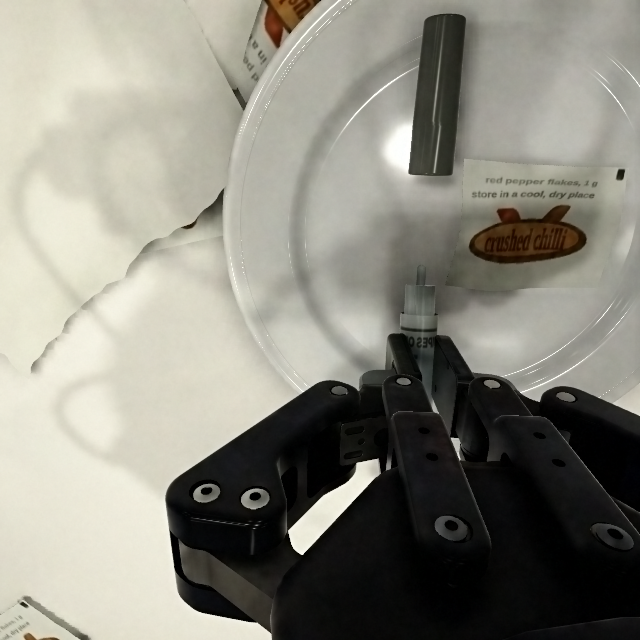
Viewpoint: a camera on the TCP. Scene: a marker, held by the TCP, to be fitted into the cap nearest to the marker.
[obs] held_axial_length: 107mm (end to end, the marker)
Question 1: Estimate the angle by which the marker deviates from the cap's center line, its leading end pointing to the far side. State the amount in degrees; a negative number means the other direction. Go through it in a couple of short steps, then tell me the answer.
Leading end at [421, 264]
30 mm back along its center line: [417, 342]
If it were straight, that would be at [414, 338]
The difference has a component of 6.4 px to the near side
At about 0.97 px/mm, that's 6.4 / 0.97 = 6.6 mm
Its back end leans asin(6.6 / 30) = 13° that way, so its leading end points to the far side
Answer: 13
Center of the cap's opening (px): [430, 174]
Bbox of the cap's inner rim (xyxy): [412, 174, 448, 175]
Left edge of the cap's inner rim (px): [412, 174]
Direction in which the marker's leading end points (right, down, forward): [0.02, -0.99, -0.13]
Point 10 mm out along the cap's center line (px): [427, 204]

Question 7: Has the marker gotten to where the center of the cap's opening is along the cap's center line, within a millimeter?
No
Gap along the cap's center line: 32.1 mm
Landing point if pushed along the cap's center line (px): [430, 174]
